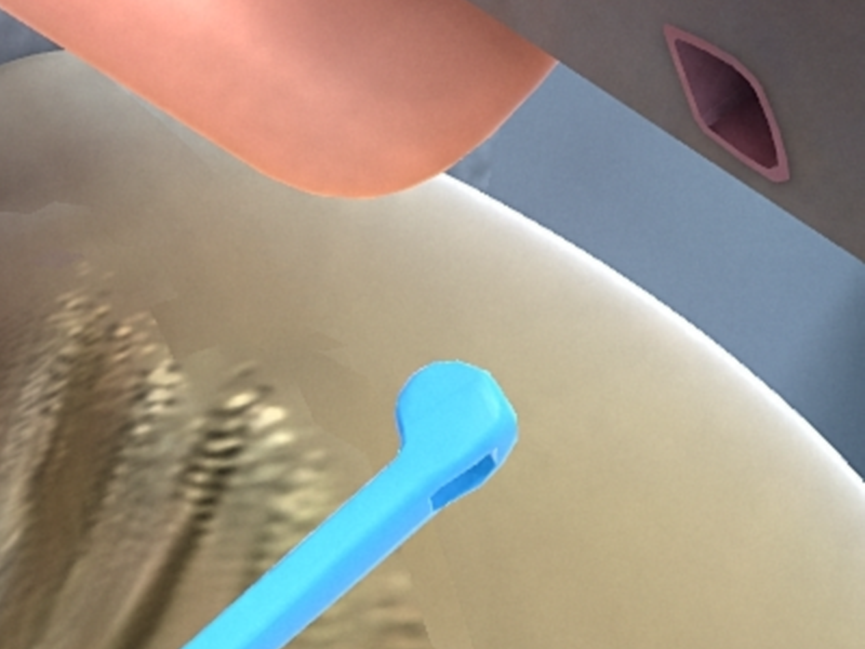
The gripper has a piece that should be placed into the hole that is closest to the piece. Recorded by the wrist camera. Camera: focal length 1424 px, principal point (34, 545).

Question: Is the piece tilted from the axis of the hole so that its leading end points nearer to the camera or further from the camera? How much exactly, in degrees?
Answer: 7° further

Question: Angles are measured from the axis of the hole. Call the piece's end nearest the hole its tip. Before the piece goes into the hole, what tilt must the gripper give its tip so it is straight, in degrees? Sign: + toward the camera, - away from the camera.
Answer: +7°

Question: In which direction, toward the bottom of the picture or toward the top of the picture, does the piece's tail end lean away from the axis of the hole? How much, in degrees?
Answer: 3° down

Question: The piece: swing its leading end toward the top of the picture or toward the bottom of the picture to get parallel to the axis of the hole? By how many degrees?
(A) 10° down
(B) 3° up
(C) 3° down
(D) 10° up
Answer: C

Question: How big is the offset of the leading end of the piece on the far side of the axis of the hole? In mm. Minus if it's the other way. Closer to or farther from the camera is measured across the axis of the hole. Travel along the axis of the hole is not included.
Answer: -10
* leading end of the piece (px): (496, 394)
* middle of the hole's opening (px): (728, 105)
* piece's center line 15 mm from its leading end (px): (314, 541)
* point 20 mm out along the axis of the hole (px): (479, 287)
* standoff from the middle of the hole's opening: 25 mm
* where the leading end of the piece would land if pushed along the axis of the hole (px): (837, 152)
